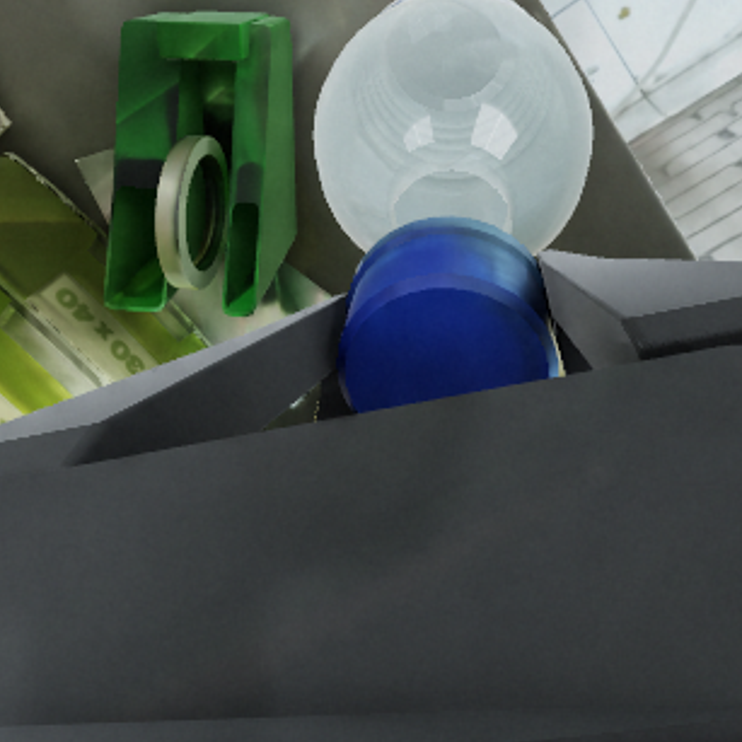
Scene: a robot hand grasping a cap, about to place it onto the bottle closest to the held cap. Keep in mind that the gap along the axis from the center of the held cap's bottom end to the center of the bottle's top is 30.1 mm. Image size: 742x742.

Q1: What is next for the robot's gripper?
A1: Swing the cap's rear end 2 degrees nearer to the camera, pivoting on its leading end. Shift the cap 3.1 mm nearer to the camera. Then slide it straight on.
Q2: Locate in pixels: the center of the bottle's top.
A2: (450, 228)
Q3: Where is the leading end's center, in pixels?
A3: (448, 309)
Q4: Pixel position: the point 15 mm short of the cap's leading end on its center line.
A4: (446, 358)
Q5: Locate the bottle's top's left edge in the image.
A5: (389, 227)
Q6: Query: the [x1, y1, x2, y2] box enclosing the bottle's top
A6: [390, 170, 511, 282]
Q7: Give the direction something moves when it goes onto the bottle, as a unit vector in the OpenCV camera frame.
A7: [0.06, -0.33, 0.94]
